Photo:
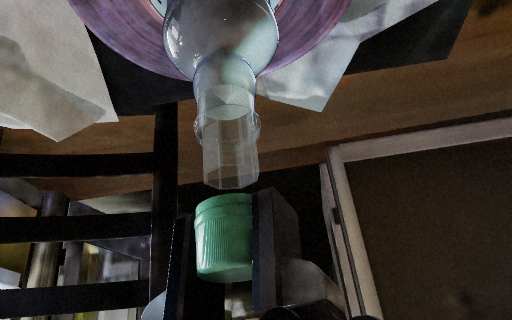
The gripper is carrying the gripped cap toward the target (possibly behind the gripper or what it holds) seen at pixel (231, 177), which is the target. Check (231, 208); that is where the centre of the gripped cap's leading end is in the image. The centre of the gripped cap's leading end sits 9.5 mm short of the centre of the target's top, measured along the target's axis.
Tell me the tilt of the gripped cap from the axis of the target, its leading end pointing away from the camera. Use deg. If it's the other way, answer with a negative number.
0
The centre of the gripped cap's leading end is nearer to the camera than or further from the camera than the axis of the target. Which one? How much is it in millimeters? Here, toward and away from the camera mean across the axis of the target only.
4.8 mm further
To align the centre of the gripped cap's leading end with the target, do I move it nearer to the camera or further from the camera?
nearer
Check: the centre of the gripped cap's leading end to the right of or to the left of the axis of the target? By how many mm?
0.6 mm left
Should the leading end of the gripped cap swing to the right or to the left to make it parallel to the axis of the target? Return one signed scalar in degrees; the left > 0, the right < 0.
-1
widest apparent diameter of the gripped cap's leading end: 72 px
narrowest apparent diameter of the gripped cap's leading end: 28 px
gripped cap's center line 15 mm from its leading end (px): (235, 250)
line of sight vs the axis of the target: 63 degrees
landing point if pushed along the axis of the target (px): (230, 183)
